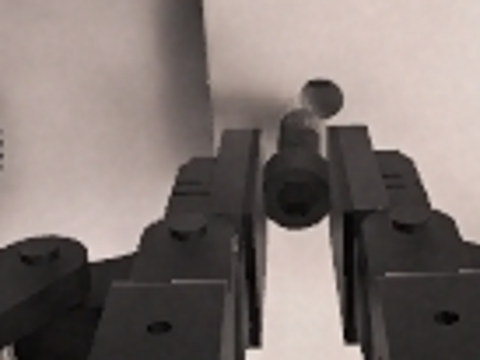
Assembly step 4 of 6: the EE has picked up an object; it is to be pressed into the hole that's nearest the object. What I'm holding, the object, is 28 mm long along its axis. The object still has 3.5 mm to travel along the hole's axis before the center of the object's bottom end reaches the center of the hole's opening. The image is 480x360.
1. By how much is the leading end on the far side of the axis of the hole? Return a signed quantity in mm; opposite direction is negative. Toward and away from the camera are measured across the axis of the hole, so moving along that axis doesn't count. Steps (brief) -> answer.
Leading end at (300, 126), hole at (320, 99)
Gap along the axis ≈ 3.5 mm
Pushed straight in, it lands at (300, 118)
Its miss has a component of 18.6 px further from the camera
Scale that way ≈ 4.45 px/mm
Offset = 18.6 / 4.45 = 4.2 mm
Final answer: +4.2

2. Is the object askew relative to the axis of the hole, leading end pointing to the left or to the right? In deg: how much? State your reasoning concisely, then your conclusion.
Leading end at (300, 126)
20 mm back along its center line: (297, 177)
If it were straight, that would be at (298, 183)
The difference has a component of 1.3 px to the left
At about 5.72 px/mm, that's 1.3 / 5.72 = 0.2 mm
Its rear end leans asin(0.2 / 20) = 1° that way, so its leading end points to the right
Final answer: Right, 1°

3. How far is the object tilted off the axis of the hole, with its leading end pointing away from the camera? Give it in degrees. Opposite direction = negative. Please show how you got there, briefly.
If it were straight, the object would be seen about 30° from end-on
It's seen about 26° from end-on
Its rear end leans 30 - 26 = 4° nearer to the camera, so its leading end points further from the camera
Final answer: +4

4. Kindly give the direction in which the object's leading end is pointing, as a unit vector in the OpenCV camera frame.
[0.01, -0.37, 0.93]

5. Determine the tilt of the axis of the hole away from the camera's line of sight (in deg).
28°

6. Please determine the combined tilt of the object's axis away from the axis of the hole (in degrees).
4°
